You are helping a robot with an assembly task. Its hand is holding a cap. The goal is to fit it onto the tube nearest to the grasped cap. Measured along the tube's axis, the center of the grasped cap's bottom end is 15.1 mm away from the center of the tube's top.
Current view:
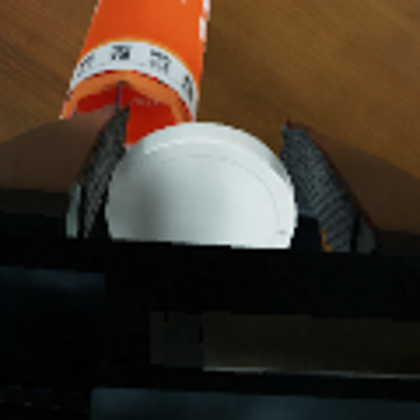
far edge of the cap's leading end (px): (187, 269)
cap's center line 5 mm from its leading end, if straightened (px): (198, 220)
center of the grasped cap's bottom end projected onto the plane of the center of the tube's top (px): (206, 138)
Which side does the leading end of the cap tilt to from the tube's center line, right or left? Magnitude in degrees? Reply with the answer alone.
4 deg left
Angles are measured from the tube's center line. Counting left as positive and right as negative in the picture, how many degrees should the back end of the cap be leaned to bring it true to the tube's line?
4°
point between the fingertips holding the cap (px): (202, 134)
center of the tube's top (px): (124, 137)
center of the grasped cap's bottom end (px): (200, 198)
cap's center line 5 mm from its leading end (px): (200, 219)
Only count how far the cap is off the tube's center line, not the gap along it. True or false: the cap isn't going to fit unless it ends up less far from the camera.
False
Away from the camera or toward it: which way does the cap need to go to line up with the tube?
away
